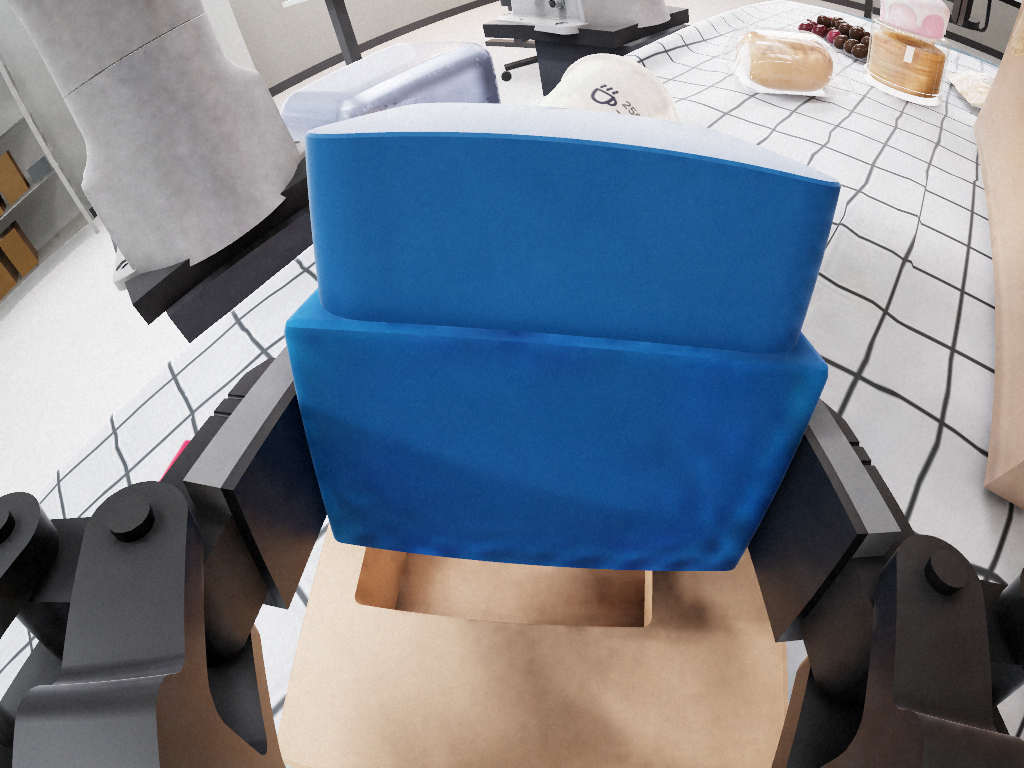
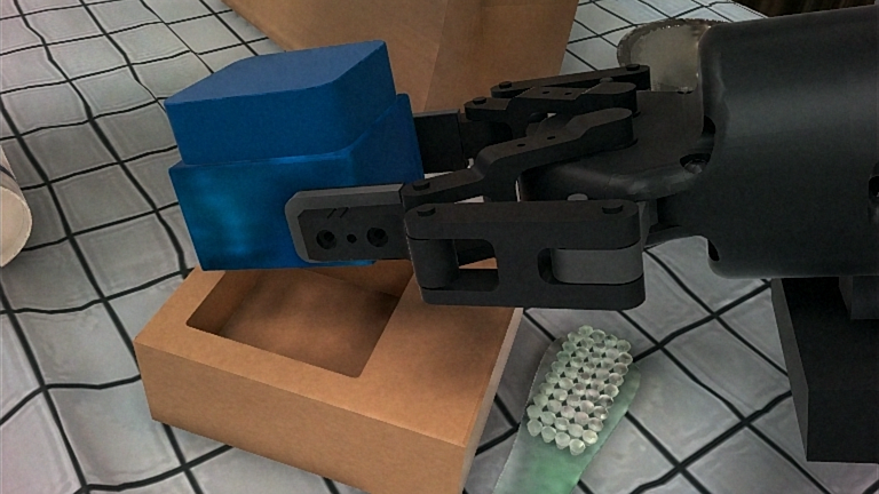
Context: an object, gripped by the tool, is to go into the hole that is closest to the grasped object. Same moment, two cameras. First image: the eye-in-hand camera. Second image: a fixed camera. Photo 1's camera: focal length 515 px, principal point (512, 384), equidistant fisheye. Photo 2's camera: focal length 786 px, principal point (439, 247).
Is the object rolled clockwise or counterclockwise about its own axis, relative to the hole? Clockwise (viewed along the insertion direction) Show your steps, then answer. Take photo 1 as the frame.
Across its leading end, its midline runs from (381, 418) to (699, 442)
Matched to the hole, that would run from (384, 412) to (701, 449)
So it's rolled about 4° counterclockwise
Final answer: Counterclockwise
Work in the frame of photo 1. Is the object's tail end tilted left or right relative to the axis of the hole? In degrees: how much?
Right, 16°
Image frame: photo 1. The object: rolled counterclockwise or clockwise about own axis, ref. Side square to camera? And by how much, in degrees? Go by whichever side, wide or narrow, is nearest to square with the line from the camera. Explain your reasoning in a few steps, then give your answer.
Across its leading end, its midline runs from (381, 418) to (699, 442)
Square to the camera, that would run from (384, 413) to (701, 447)
So it's rolled about 3° counterclockwise
Final answer: Counterclockwise, 3°
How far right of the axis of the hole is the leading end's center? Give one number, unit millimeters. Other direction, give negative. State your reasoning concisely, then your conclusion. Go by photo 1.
Leading end at (542, 432), hole at (510, 484)
Gap along the axis ≈ 22.7 mm
Pushed straight in, it lands at (554, 485)
Its miss has a component of 41.8 px right
Scale that way ≈ 4.34 px/mm
Offset = 41.8 / 4.34 = 9.6 mm
Final answer: +9.6
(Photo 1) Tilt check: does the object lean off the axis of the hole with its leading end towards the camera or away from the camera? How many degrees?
Towards, 15°
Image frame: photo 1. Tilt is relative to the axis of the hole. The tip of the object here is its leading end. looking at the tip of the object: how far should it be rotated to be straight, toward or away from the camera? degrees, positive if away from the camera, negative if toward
+15°
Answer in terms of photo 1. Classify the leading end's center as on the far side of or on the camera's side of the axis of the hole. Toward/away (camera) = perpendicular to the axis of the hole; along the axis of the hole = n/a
Camera's side
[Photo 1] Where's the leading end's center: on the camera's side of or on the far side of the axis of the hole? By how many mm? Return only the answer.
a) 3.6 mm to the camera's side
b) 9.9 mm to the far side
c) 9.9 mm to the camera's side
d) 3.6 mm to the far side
a
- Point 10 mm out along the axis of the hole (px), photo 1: (502, 463)
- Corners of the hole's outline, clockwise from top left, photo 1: (411, 378), (645, 373), (651, 627), (352, 603)
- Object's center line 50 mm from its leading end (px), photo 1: (568, 164)
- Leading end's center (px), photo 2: (320, 226)
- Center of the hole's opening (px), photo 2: (309, 289)
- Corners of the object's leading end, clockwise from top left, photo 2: (199, 271), (279, 196), (427, 186), (374, 265)
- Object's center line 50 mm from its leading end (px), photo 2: (285, 90)
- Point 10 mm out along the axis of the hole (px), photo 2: (309, 270)
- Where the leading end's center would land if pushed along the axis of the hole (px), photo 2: (321, 272)
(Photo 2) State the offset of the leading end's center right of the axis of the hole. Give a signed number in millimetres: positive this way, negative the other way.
+4.6
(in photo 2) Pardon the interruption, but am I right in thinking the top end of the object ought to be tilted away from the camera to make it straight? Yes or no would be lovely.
No
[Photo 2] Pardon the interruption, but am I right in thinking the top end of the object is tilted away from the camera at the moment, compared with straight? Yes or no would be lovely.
Yes
